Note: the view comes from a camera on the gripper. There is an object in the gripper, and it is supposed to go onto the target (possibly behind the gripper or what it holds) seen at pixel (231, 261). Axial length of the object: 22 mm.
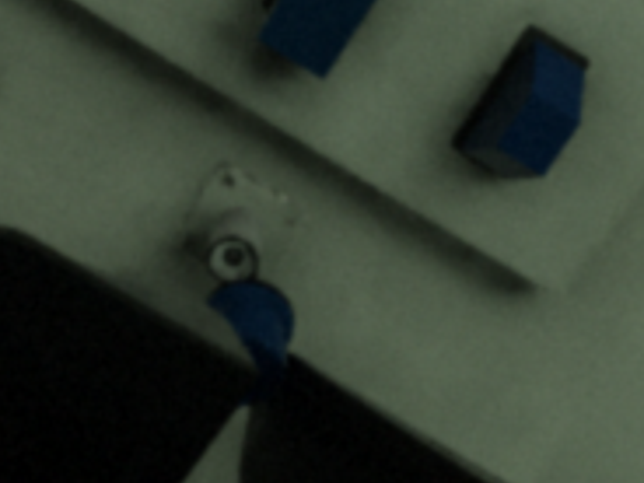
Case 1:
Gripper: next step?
Swing the object's rear end 7.9° toward the camera, pivoting on its leading end. Move the object 4.2 mm left and 5.0 mm toward the camera. Then slide it straight on.

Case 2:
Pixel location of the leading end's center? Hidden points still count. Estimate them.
(248,316)

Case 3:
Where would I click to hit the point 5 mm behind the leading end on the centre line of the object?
(245,333)

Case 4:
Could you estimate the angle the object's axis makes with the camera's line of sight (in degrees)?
32.8°

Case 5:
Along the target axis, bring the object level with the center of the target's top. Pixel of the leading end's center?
(252,294)

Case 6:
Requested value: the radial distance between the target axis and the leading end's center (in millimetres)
6.5 mm
